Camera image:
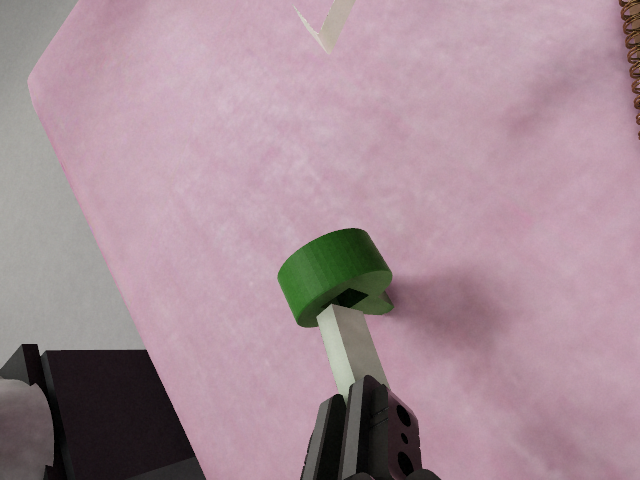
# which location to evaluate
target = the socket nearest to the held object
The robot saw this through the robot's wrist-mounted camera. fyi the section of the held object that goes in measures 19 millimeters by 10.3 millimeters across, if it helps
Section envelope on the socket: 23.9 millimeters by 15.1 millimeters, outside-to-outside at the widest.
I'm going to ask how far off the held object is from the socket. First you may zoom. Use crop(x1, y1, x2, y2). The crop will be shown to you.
crop(250, 270, 370, 390)
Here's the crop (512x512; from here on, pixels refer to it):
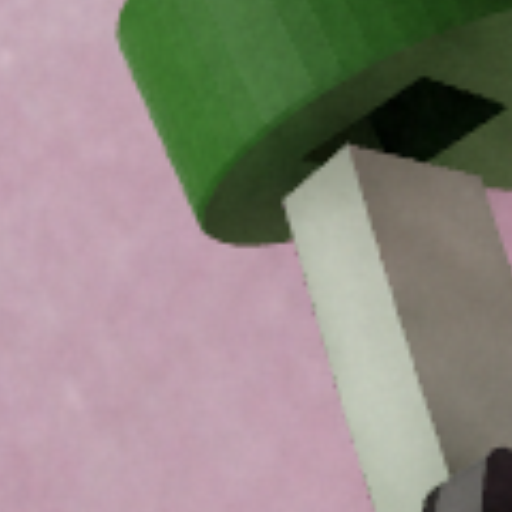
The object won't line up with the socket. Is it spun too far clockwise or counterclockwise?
It's spun 14° too far counterclockwise.
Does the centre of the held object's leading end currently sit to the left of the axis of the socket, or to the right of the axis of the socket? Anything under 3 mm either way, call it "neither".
left
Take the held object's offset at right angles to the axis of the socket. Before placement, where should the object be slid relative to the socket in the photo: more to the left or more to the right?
It should be slid more to the right.
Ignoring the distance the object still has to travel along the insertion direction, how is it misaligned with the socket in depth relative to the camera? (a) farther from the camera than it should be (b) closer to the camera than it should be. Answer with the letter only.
b
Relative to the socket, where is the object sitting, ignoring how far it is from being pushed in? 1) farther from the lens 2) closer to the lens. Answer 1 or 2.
2
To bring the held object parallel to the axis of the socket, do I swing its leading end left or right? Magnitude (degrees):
left, 6°
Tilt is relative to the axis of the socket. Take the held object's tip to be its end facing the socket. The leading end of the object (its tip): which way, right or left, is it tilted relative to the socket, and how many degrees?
Right, 6°
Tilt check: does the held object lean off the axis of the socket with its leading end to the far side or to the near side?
far side
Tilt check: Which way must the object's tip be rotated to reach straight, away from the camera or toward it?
The tip must be rotated 12° toward the camera.
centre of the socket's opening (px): (409, 131)
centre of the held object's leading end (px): (383, 188)
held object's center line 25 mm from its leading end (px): (469, 424)
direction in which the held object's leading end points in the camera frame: [-0.28, -0.72, 0.63]
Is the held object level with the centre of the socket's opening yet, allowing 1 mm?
no
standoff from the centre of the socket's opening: 0.5 cm
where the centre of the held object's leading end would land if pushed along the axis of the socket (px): (360, 143)
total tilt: 14°
